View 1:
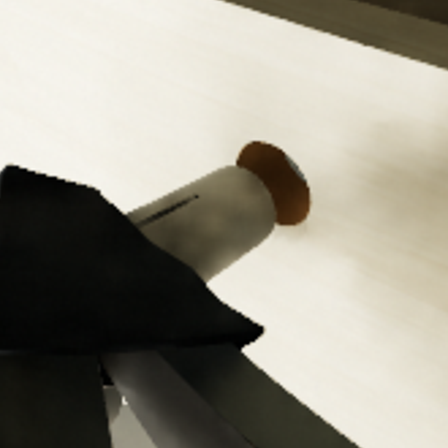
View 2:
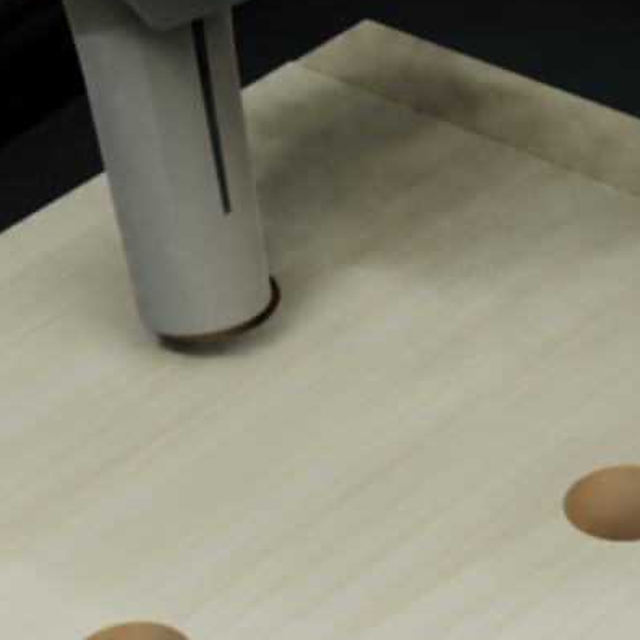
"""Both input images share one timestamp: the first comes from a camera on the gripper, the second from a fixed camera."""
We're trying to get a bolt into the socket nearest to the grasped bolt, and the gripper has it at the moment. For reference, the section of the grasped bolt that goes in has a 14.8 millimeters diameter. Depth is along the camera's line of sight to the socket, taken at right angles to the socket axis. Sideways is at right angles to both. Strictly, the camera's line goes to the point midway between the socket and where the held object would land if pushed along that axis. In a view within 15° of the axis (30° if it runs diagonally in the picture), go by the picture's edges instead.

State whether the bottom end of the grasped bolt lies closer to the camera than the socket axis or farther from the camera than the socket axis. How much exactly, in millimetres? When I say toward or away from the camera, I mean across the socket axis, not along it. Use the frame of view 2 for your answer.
closer, 6.0 mm
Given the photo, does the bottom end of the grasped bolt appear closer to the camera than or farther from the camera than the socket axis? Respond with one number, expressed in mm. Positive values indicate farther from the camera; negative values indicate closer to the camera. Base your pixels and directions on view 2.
-6.0
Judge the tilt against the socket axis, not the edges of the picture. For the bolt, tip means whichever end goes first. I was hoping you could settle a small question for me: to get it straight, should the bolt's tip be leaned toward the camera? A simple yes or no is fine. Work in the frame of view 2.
No
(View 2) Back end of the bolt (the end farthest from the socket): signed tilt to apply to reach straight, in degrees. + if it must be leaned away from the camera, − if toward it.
-10°
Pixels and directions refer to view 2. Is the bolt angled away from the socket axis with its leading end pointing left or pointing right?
right
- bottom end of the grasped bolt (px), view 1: x=241, y=205
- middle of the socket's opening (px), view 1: x=272, y=184
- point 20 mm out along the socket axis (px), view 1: x=185, y=245
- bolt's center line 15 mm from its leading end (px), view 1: x=181, y=240
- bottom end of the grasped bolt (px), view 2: x=205, y=308
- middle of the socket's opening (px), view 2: x=208, y=301
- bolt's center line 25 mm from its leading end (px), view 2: x=164, y=91
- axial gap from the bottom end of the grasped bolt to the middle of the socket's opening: 3.1 mm
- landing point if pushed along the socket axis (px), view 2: x=208, y=332
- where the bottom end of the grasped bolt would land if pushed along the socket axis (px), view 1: x=253, y=196
